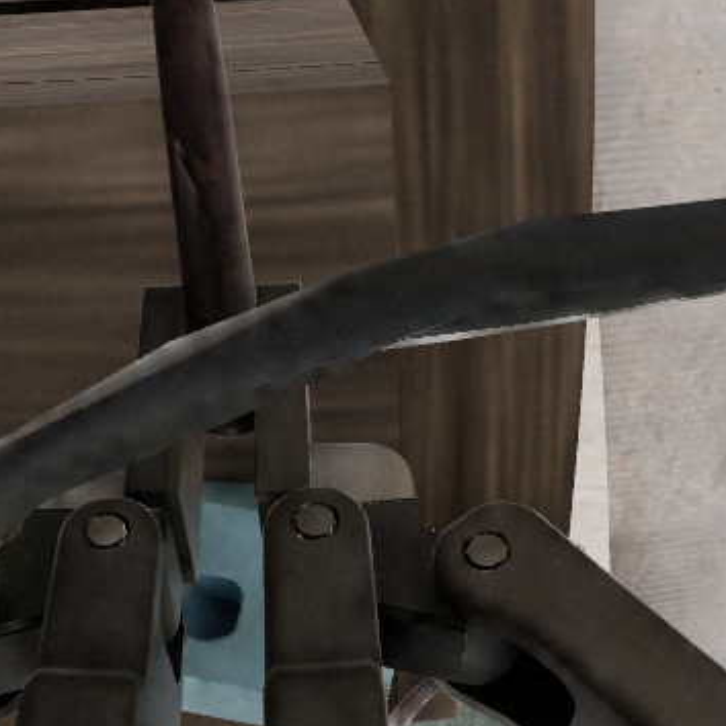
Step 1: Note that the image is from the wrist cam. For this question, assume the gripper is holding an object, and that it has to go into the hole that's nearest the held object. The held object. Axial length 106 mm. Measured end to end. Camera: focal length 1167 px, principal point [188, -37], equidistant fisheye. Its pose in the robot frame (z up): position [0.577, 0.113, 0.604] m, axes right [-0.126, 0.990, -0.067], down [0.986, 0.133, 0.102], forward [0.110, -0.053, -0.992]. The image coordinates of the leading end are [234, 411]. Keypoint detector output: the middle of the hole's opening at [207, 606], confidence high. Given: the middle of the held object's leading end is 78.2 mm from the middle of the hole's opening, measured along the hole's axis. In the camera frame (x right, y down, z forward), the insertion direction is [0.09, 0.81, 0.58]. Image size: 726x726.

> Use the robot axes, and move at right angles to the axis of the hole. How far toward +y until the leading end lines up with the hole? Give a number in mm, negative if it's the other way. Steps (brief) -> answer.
Move to the right ≈ -10.1 mm, along [-0.27, 0.96, -0.13]
Move further from the camera ≈ 2.1 mm, along [-0.46, -0.24, -0.86]
y: -10.1 × 0.96 + 2.1 × -0.24 = -10.2 mm
So: -10.2
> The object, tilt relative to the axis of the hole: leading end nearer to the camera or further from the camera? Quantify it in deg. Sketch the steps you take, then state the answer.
If it were straight, the object would be seen about 32° from end-on
It's seen about 42° from end-on
Its back end leans 42 - 32 = 10° further from the camera, so its leading end points nearer to the camera
So: nearer, 10°
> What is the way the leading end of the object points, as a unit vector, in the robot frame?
[0.91, 0.20, -0.36]
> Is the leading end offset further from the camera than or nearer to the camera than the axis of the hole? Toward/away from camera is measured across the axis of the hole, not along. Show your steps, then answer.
Leading end at [234, 411], hole at [207, 606]
Gap along the axis ≈ 78.2 mm
Pushed straight in, it lands at [258, 607]
Its miss has a component of 9.3 px nearer to the camera
Scale that way ≈ 4.34 px/mm
Offset = 9.3 / 4.34 = 2.1 mm
So: nearer
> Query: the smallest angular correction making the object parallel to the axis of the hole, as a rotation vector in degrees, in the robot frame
[-2, 9, -1]
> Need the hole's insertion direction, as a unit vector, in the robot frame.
[0.85, 0.17, -0.50]
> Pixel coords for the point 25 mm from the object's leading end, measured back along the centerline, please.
[219, 291]
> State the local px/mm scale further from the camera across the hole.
4.3
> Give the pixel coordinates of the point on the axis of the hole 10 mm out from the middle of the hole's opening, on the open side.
[203, 587]
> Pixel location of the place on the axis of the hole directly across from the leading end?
[165, 410]
